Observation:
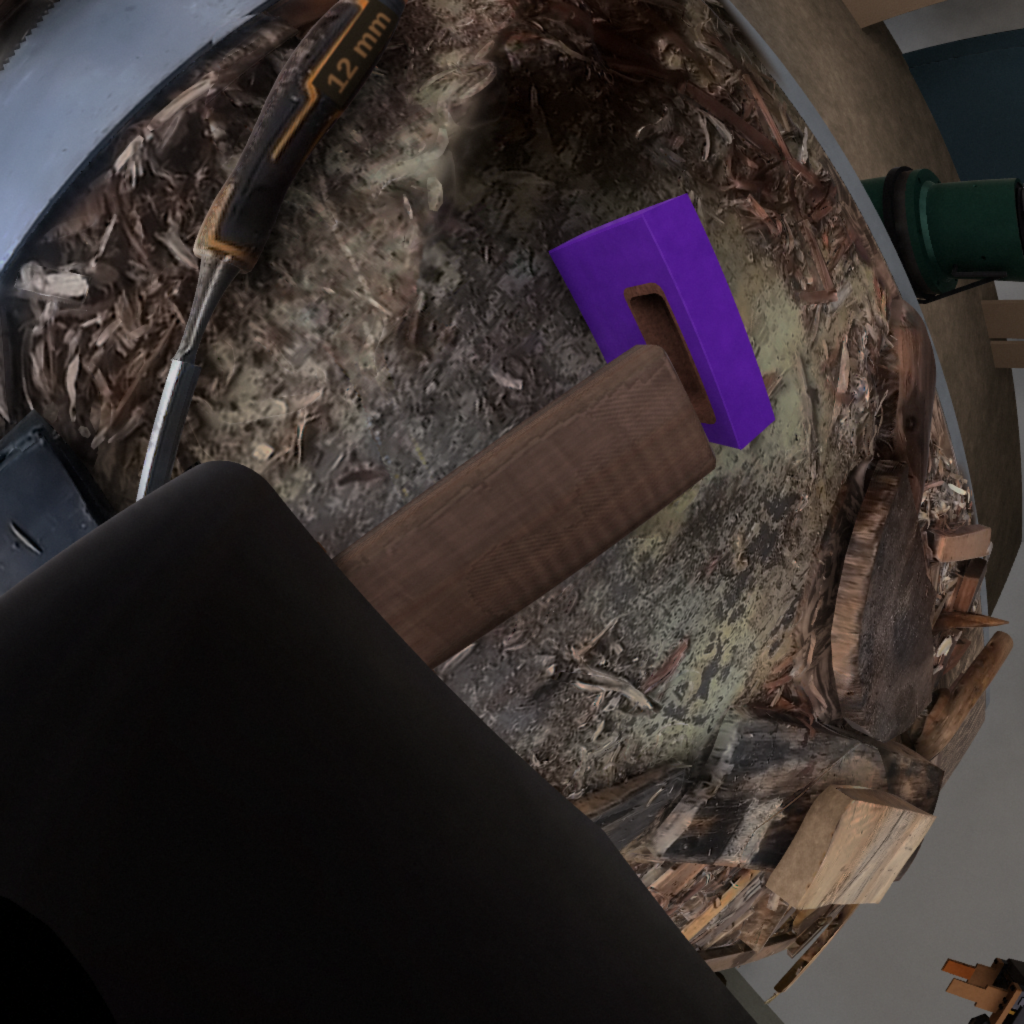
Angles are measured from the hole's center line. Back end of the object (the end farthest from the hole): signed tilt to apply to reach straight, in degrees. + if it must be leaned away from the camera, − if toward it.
-7.4°
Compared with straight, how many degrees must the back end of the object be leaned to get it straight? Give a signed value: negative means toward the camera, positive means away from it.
-7.4°
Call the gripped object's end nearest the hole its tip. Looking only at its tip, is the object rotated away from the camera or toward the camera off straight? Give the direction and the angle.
Toward the camera, 7.4°
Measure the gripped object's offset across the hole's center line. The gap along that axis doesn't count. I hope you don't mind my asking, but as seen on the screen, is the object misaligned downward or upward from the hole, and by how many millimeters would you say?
Downward, 15.9 mm
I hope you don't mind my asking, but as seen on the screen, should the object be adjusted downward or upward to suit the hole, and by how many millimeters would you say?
Upward, 15.9 mm
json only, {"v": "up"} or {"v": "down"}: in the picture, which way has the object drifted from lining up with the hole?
{"v": "down"}
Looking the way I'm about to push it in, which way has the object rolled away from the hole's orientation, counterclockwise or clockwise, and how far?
Counterclockwise, 2.1°.
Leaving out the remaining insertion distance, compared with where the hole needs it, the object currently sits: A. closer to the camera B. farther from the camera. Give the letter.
A
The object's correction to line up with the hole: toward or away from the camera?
Away
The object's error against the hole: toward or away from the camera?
Toward
